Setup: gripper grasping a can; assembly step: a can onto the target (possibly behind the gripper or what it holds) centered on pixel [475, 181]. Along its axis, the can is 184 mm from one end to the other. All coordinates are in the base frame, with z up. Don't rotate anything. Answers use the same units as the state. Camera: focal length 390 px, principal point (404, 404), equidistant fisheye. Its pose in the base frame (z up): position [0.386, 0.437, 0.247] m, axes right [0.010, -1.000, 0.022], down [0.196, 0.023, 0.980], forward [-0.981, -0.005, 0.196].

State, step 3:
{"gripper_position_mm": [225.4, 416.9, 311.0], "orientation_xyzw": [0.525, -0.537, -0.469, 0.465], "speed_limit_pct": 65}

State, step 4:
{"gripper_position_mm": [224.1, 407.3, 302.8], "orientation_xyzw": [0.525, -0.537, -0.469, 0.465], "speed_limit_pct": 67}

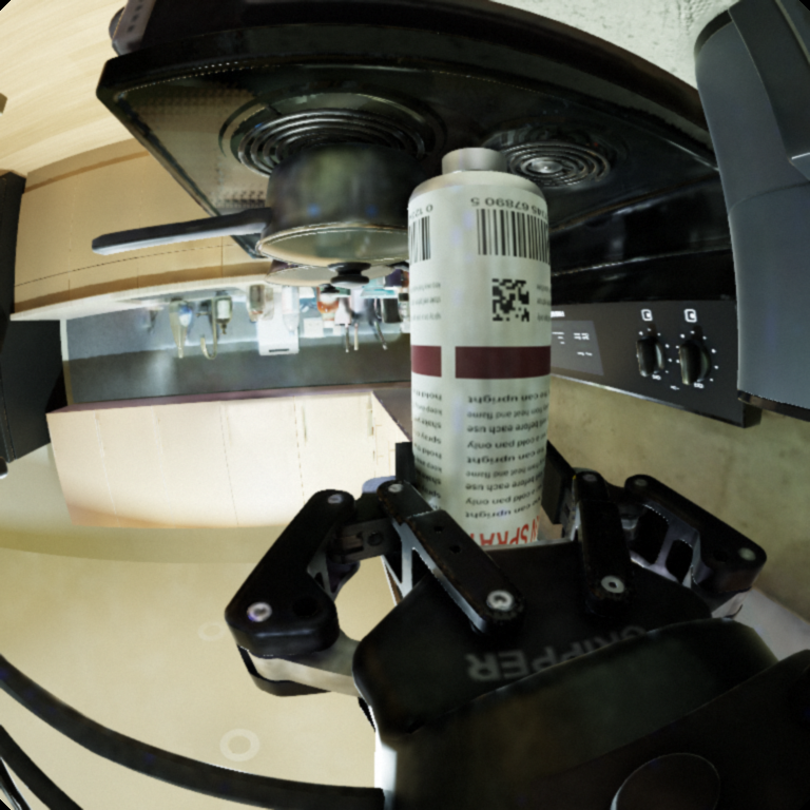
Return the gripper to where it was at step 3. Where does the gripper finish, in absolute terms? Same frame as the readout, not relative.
[225.4, 416.9, 311.0]

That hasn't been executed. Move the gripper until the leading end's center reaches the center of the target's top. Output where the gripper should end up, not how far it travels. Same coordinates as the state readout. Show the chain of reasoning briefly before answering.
Now at [224.1, 407.3, 302.8]
Move by [-4.4, -0.6, -7.0]
x: 224.1 - 4.4 = 219.7
y: 407.3 - 0.6 = 406.7
z: 302.8 - 7.0 = 295.8
Answer: [219.7, 406.7, 295.8]
